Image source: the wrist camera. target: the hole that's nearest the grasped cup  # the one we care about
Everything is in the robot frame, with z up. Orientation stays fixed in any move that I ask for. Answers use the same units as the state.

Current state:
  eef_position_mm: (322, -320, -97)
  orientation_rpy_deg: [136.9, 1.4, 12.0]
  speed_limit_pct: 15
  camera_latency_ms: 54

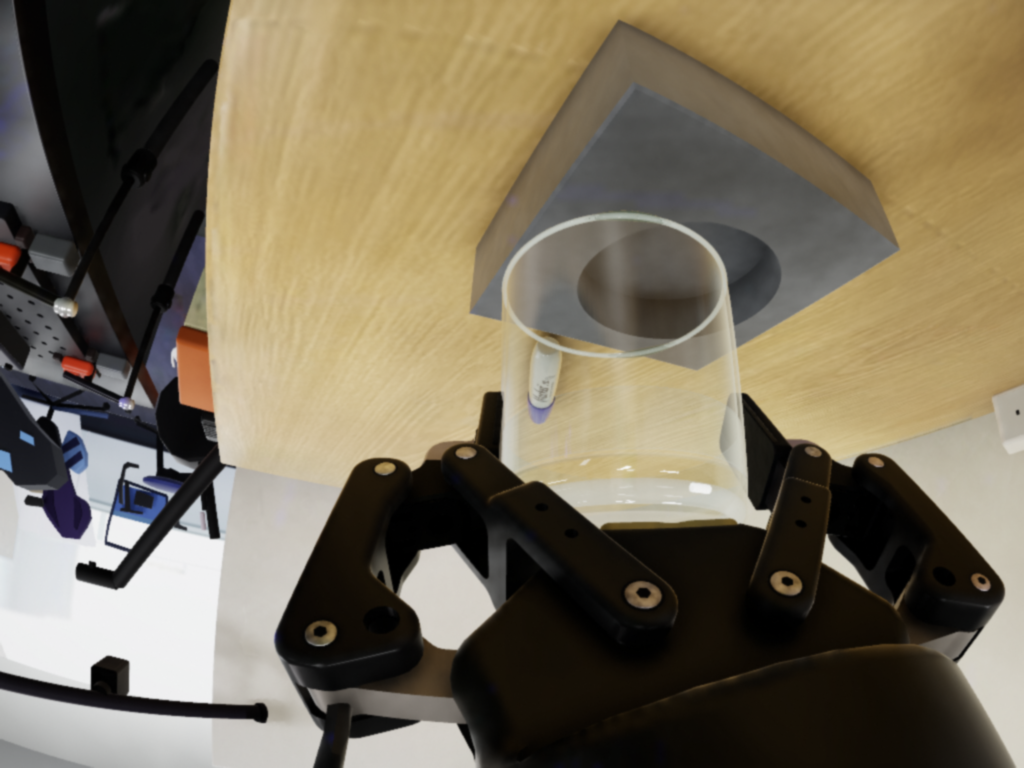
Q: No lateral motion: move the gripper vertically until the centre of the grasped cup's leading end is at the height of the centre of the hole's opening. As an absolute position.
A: (322, -320, -111)

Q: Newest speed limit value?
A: 15%
